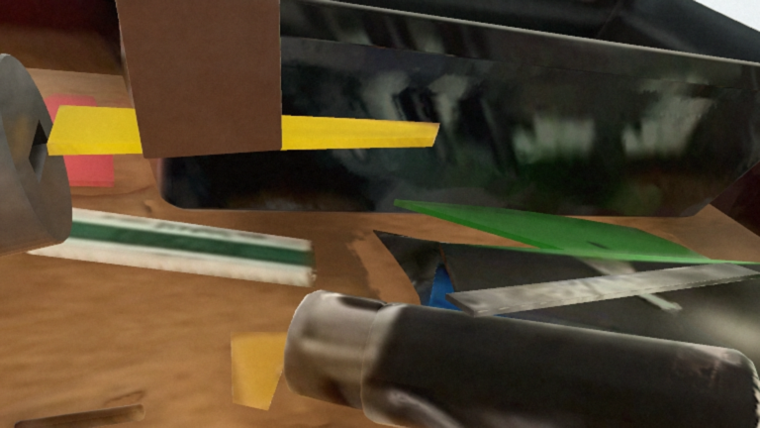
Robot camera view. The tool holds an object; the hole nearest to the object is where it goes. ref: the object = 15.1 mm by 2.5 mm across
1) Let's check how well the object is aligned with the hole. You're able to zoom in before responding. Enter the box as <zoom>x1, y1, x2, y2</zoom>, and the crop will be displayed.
<zoom>0, 50, 170, 220</zoom>
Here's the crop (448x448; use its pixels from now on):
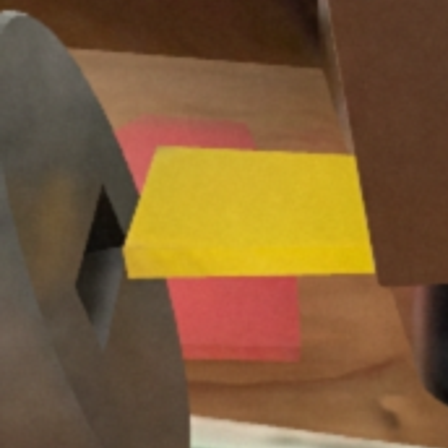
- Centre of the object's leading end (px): (142, 209)
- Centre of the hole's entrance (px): (103, 264)
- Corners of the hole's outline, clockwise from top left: (102, 183), (128, 245), (104, 353), (74, 286)
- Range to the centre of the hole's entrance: 15.4 cm
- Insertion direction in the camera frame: [-0.95, 0.23, -0.21]
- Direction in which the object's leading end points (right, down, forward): [-0.97, 0.02, -0.25]
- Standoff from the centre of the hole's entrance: 4.3 mm
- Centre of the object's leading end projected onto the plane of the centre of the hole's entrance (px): (84, 220)
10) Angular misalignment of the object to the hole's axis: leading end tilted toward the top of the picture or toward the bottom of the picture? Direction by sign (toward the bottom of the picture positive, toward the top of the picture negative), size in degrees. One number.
-13
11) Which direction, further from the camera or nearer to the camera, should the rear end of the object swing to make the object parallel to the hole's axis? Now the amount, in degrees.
0°
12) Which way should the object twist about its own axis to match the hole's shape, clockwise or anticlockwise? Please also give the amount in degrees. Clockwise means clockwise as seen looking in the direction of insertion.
Clockwise, 7°
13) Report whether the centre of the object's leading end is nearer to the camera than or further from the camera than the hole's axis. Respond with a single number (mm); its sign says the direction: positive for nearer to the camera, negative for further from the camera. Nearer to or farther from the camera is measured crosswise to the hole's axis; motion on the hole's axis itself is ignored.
1.5
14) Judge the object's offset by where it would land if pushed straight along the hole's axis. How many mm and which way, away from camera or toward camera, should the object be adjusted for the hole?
1.5 mm away from the camera.
